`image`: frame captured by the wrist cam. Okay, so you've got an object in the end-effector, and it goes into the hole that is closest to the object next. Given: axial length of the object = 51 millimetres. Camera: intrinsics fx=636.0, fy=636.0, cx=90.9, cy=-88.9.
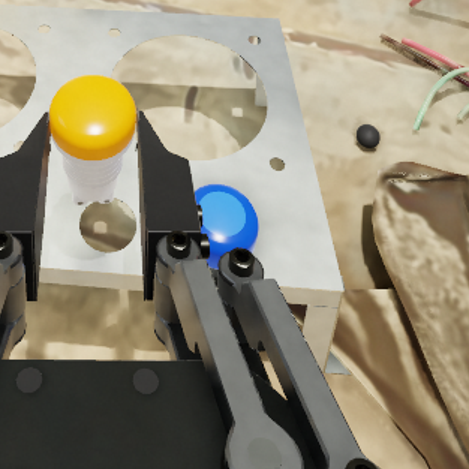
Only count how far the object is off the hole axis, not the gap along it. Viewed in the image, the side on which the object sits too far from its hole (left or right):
Left
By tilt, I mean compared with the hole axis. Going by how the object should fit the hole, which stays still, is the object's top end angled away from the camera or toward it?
The top end is angled 3 degrees toward the camera.
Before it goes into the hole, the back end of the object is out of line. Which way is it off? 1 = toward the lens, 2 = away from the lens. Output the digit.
1
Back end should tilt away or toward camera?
away
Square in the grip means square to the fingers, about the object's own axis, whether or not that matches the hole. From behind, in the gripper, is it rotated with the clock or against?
against
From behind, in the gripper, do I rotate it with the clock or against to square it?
with
